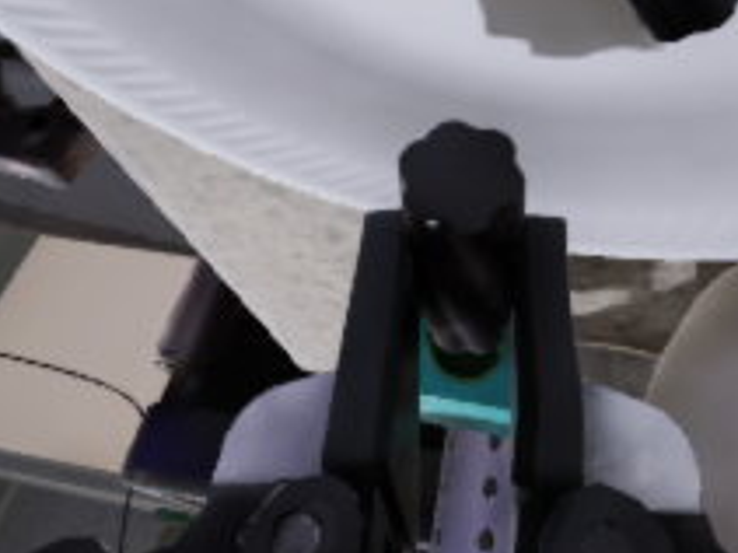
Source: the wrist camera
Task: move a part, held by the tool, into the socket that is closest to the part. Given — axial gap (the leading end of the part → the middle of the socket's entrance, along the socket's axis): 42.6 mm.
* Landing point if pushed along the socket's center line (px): [477, 382]
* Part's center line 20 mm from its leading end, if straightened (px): [459, 257]
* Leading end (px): [467, 309]
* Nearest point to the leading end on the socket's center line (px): [451, 257]
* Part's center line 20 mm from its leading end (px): [461, 254]
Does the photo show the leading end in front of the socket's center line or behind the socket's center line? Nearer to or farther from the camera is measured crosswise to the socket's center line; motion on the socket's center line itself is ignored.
In front
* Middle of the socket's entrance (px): [464, 339]
